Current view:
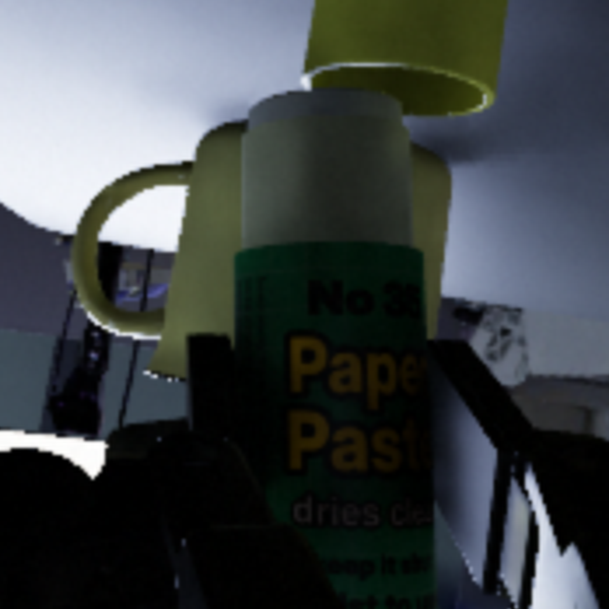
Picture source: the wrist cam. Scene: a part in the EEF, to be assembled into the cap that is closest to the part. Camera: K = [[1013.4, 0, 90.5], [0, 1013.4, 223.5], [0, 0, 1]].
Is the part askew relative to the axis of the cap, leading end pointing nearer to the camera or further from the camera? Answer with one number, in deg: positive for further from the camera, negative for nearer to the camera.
+2
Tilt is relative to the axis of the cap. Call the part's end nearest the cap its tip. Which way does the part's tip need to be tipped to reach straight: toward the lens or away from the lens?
Toward the lens, by 2°.
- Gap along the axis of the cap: 4.0 mm
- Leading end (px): x=323, y=108
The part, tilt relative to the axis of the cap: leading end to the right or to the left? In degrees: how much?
Left, 10°
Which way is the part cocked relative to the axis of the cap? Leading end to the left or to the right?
Left
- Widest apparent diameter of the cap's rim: 177 px
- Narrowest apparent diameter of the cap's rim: 47 px
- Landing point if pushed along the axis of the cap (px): x=326, y=85
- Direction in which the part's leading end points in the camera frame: [0.02, -0.98, 0.18]
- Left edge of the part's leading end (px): x=247, y=111
